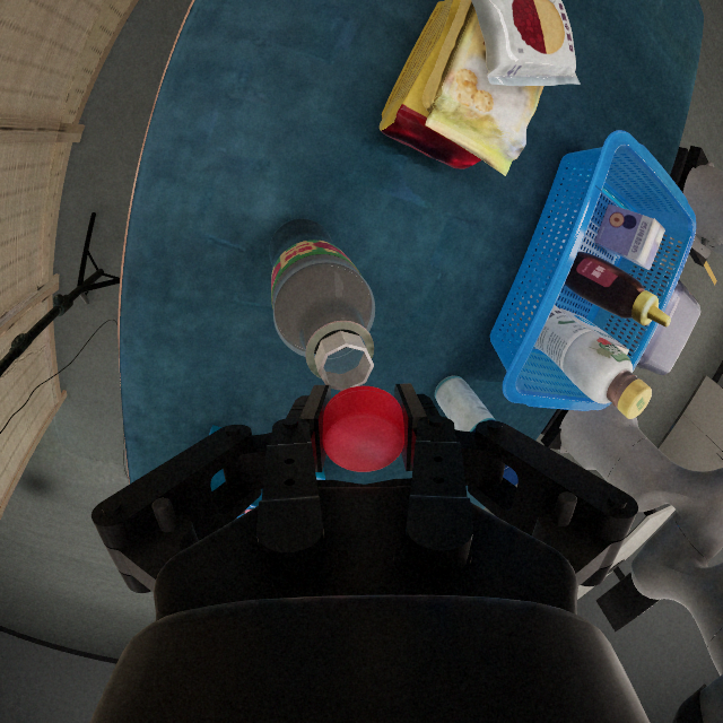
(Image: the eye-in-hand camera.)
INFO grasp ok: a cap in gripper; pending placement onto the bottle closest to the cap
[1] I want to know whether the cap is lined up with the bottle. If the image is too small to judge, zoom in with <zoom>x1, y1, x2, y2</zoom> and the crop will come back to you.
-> <zoom>220, 290, 420, 490</zoom>
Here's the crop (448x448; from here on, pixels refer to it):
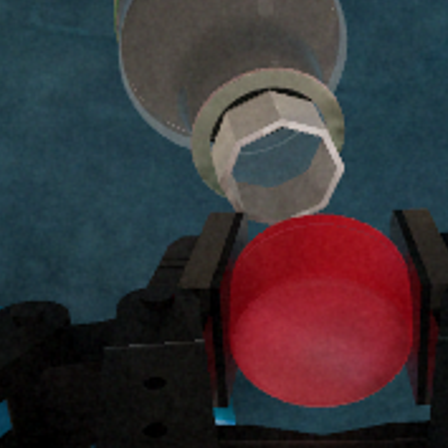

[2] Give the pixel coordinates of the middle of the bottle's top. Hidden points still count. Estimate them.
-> [282, 175]

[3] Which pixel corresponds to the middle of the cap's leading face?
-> [320, 287]

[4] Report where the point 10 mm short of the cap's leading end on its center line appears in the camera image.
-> [320, 325]

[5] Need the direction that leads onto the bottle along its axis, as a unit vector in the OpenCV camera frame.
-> [-0.24, -0.52, 0.82]

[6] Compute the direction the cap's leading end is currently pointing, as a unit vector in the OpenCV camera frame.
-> [-0.01, -0.48, 0.88]

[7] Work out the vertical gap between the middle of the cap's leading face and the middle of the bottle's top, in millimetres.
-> 29.1 mm

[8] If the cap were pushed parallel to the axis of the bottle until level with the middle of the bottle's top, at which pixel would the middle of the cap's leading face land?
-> [284, 194]

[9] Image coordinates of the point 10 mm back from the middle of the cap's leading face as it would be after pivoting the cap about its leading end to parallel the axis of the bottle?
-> [335, 326]

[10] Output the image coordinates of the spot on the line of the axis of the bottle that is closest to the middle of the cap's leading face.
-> [318, 266]

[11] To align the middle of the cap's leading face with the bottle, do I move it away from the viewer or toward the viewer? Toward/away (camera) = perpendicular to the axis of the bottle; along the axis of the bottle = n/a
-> toward

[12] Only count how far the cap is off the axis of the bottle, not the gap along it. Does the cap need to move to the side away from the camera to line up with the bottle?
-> No

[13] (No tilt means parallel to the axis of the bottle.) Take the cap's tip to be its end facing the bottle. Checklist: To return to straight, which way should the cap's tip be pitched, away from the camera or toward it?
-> The tip should be pitched 7° toward the camera.

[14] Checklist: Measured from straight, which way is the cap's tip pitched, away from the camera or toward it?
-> The tip is pitched 7° away from the camera.

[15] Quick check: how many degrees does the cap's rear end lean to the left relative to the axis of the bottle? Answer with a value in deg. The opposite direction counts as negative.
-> 12

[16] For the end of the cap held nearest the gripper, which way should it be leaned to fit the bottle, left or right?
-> right
